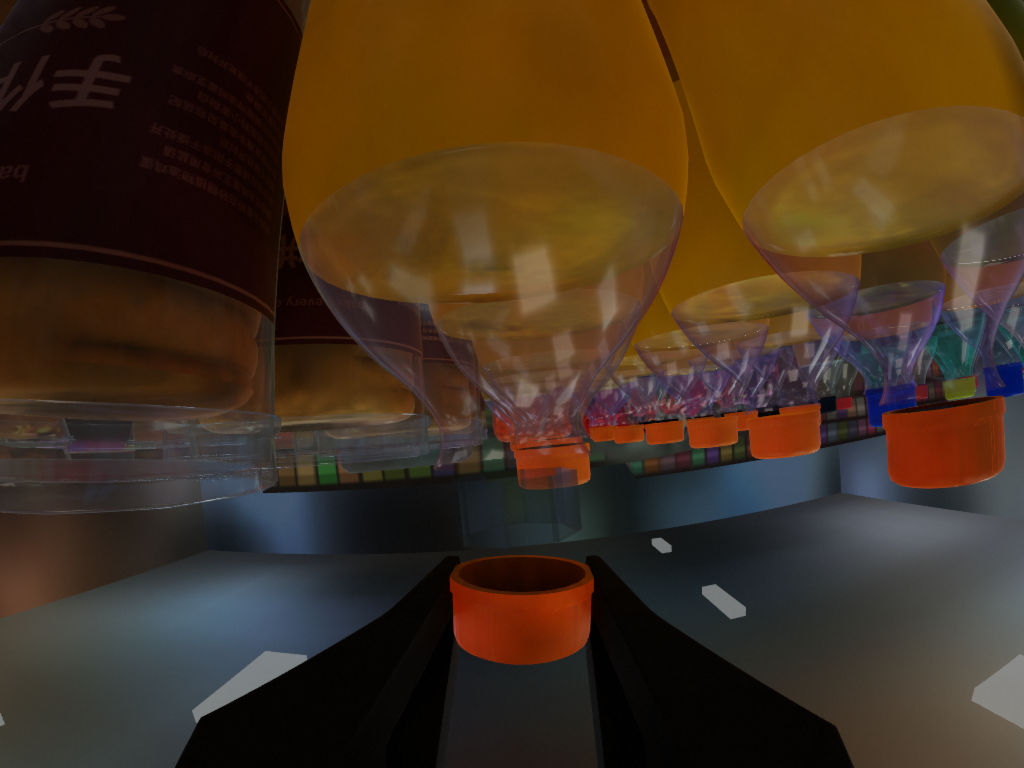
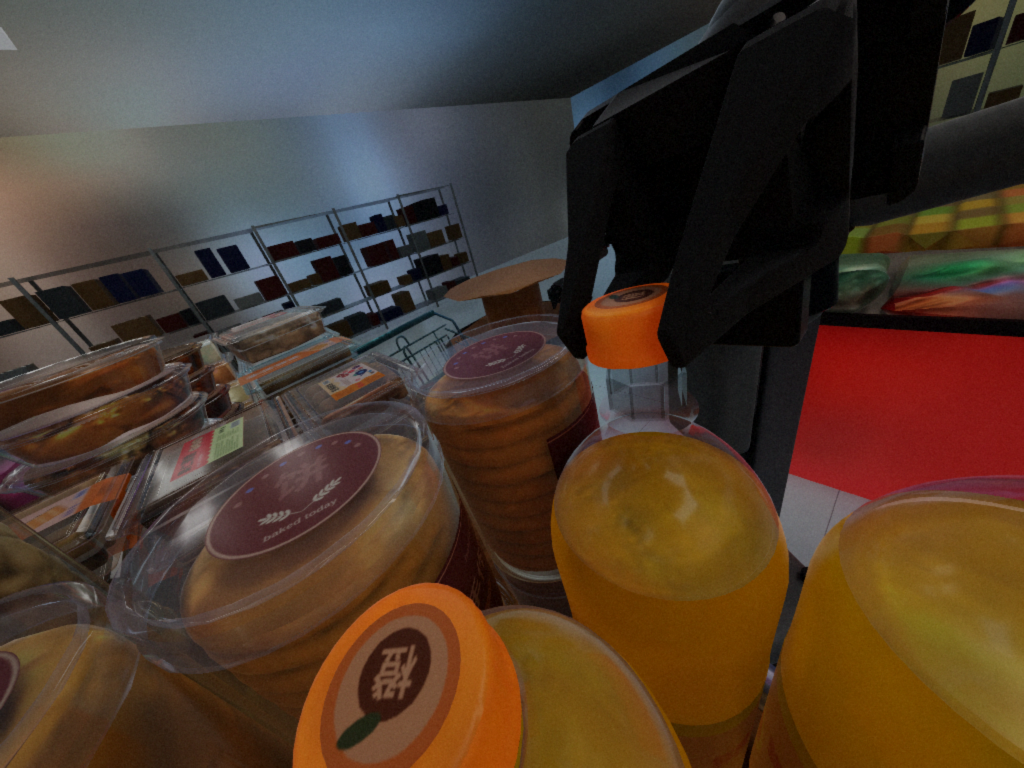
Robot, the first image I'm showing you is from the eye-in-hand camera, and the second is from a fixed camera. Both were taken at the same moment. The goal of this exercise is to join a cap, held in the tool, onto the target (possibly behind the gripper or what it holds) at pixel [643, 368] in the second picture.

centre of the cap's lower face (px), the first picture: (522, 572)
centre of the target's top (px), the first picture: (518, 533)
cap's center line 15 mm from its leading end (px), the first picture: (521, 634)
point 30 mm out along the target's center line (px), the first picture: (531, 659)
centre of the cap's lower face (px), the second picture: (637, 346)
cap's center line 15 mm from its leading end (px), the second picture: (630, 301)
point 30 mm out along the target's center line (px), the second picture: (638, 279)
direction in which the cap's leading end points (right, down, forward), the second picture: [0.29, 0.87, 0.39]
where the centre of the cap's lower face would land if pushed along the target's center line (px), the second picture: (639, 372)
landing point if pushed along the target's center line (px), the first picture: (518, 531)
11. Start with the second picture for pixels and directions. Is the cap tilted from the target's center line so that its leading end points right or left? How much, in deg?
right, 4.1°
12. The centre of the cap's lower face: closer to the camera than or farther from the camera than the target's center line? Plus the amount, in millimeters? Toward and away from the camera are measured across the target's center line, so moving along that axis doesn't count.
closer, 2 mm
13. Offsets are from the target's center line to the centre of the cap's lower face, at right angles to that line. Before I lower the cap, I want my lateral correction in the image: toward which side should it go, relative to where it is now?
The right.
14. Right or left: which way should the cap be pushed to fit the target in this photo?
It should be pushed to the right.
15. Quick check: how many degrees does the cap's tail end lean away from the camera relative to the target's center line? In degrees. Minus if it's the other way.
3.4
